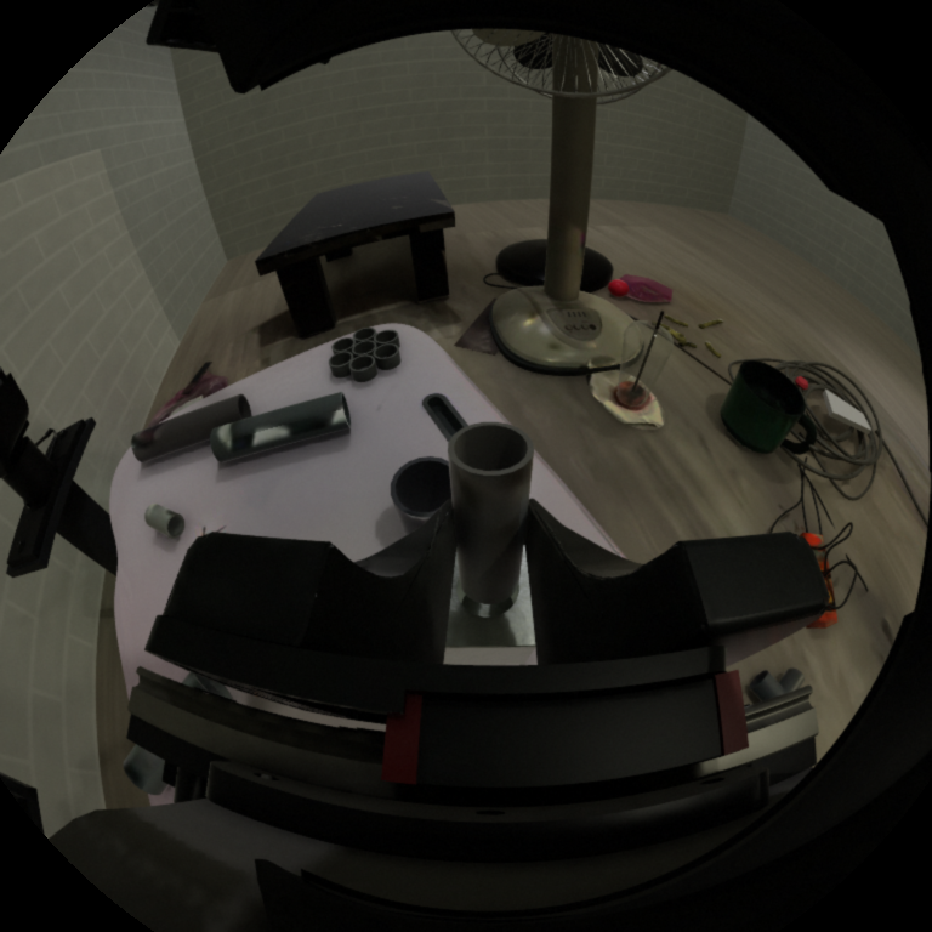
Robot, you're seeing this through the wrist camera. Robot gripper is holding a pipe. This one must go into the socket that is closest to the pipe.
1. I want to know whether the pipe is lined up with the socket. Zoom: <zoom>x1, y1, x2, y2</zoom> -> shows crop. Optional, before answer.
<zoom>390, 440, 650, 700</zoom>
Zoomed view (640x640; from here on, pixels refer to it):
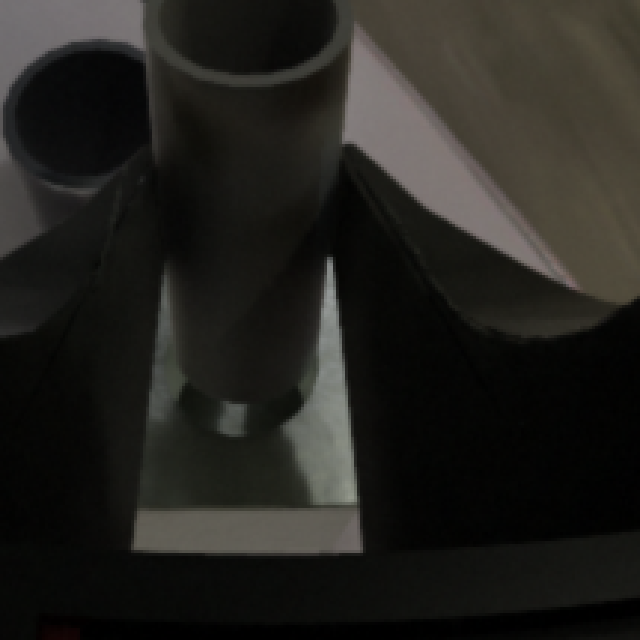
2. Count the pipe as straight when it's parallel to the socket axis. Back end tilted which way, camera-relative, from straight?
Away from the camera.
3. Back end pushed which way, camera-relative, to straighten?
Toward the camera.
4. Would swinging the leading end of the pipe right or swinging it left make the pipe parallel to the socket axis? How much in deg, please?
0°
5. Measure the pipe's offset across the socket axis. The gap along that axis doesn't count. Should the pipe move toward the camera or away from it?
toward
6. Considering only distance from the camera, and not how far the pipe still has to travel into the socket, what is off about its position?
It is too far from the camera
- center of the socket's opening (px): (241, 361)
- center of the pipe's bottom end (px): (244, 340)
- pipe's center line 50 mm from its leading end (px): (247, 155)
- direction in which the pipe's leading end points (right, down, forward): [0.04, 0.75, 0.66]
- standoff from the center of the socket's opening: 7.5 mm
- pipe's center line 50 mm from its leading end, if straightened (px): (248, 211)
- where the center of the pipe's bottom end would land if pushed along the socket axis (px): (244, 354)
